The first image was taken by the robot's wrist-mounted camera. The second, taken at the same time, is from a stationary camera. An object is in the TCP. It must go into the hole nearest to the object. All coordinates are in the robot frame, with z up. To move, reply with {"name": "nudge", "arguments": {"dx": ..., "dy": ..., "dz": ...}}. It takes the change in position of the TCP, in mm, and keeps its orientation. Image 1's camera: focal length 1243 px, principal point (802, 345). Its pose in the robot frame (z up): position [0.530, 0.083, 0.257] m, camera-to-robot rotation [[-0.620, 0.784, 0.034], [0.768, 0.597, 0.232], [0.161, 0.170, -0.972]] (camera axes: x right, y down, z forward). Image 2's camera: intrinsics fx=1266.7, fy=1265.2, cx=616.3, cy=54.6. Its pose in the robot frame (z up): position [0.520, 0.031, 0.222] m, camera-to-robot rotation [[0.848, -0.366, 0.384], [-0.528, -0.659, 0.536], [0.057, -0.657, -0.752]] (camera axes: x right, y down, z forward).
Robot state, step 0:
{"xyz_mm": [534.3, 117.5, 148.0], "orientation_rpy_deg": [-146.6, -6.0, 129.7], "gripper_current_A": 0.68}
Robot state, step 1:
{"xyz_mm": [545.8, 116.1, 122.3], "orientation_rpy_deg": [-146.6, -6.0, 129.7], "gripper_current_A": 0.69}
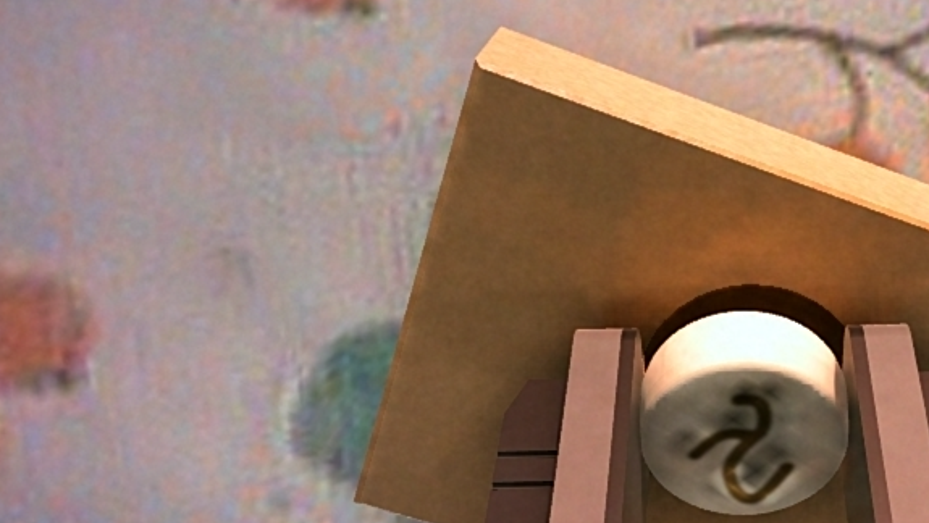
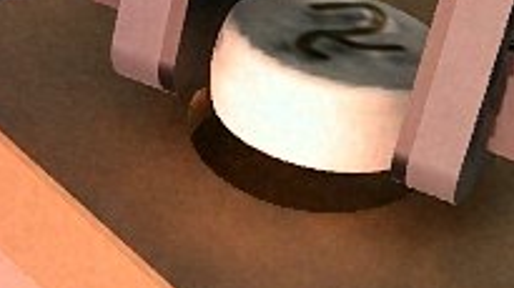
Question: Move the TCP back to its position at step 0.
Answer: {"name": "nudge", "arguments": {"dx": -11.5, "dy": 1.4, "dz": 25.7}}
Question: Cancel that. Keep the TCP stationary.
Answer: {"name": "nudge", "arguments": {"dx": 0.0, "dy": 0.0, "dz": 0.0}}
